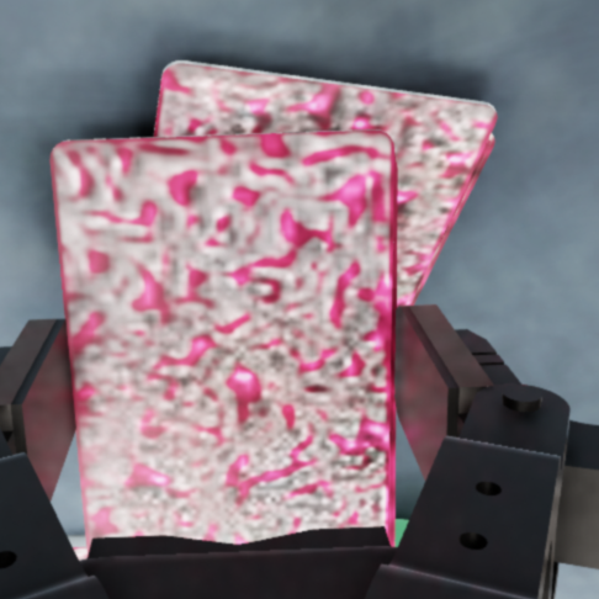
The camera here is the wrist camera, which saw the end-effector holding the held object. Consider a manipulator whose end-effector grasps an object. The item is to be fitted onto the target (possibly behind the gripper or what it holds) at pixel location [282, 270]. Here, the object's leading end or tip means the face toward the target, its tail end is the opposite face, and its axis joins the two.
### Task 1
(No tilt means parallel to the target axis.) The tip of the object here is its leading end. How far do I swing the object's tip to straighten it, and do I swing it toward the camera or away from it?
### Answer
27°, toward the camera

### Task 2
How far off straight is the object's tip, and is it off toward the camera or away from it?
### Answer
27°, away from the camera

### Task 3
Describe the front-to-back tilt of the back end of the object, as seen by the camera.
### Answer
Leaning toward the camera

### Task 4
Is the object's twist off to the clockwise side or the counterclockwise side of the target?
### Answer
counterclockwise

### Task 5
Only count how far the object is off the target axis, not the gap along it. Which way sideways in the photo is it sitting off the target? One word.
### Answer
left

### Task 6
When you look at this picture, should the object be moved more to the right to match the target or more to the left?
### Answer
right

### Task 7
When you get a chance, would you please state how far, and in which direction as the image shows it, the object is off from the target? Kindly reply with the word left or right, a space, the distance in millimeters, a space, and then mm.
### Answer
left 10 mm

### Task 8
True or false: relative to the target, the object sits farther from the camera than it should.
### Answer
True

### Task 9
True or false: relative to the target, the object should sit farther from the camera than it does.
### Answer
False

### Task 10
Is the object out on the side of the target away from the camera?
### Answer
Yes
